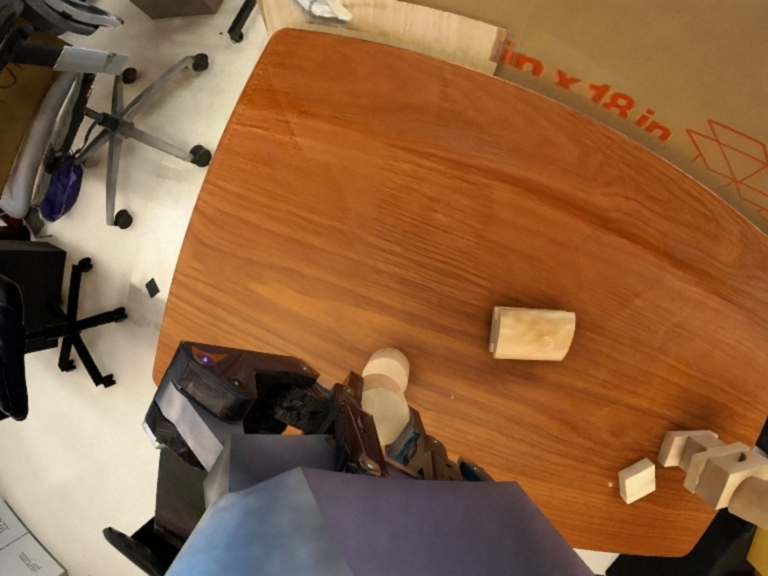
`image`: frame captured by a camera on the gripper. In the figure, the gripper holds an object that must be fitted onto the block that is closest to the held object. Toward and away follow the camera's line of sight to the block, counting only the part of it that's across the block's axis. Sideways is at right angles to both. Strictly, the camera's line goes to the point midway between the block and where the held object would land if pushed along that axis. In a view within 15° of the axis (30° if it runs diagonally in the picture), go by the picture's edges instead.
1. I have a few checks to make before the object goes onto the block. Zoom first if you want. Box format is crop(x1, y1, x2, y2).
crop(330, 330, 450, 450)
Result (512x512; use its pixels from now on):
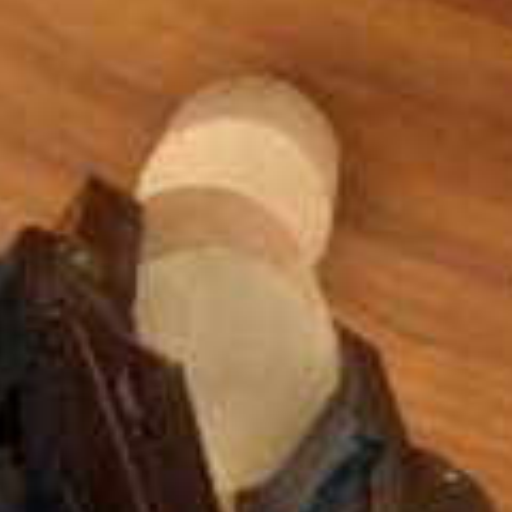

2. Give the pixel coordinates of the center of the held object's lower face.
[197, 295]

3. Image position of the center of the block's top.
[232, 213]

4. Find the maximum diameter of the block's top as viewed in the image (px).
197 px

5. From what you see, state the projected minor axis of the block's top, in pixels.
185 px

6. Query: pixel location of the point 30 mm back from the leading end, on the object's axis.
[203, 377]

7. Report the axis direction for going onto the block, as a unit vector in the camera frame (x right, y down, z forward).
[0.11, -0.04, 0.99]

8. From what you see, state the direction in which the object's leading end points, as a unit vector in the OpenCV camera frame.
[-0.04, 0.01, 1.00]

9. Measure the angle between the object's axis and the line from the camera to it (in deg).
17°

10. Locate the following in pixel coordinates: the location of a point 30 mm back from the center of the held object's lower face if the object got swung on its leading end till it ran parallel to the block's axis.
[158, 390]

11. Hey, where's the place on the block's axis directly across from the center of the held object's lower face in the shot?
[200, 295]

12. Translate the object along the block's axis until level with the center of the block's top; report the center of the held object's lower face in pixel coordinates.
[230, 213]

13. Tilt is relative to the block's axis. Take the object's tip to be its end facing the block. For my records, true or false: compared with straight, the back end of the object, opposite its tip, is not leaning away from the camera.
True

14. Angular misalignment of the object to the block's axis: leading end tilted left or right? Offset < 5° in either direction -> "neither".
Left

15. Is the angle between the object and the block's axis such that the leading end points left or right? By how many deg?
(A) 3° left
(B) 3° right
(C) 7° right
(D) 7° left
D
